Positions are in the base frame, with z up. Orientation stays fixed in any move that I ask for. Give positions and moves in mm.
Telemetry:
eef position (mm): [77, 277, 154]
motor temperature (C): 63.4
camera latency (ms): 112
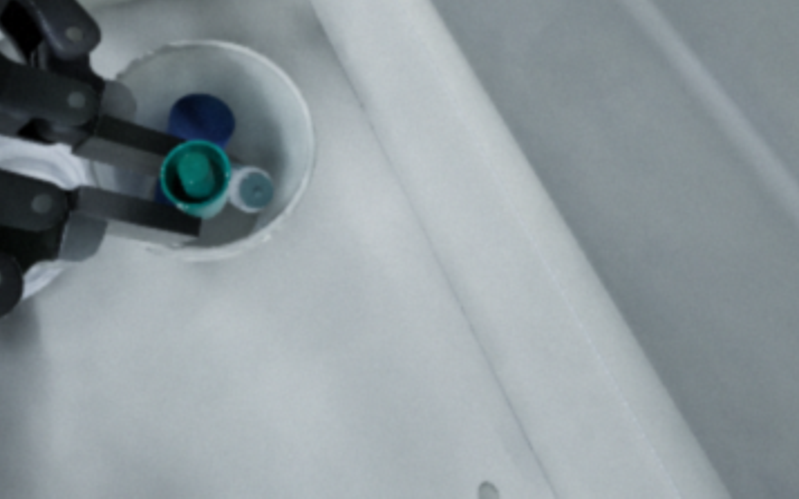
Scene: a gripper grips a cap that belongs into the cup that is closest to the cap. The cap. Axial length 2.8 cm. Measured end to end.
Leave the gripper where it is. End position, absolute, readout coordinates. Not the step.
[77, 277, 154]
